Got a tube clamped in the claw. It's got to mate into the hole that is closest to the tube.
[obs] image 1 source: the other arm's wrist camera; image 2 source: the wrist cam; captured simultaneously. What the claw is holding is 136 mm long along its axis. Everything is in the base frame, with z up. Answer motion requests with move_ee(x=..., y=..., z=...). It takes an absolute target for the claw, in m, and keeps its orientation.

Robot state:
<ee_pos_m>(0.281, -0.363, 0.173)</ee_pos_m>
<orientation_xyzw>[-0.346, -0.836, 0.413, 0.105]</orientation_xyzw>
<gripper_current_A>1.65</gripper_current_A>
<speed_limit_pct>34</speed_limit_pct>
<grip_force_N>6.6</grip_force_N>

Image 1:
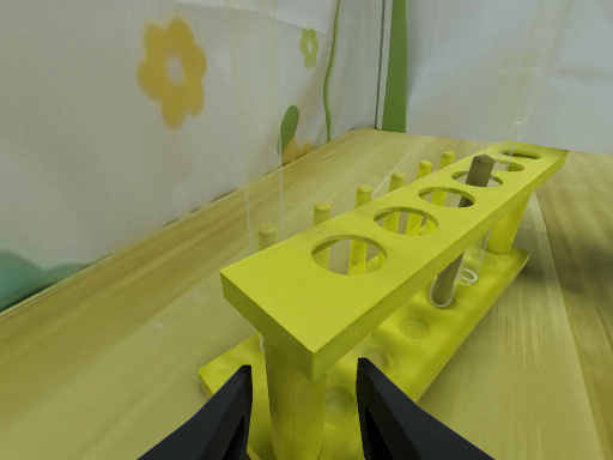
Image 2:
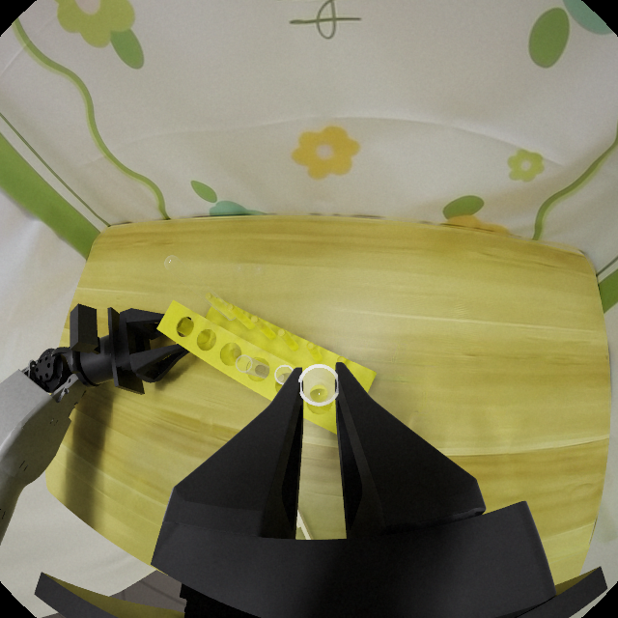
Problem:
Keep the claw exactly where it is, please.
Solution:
move_ee(x=0.281, y=-0.363, z=0.173)

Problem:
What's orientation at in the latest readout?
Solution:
[-0.346, -0.836, 0.413, 0.105]
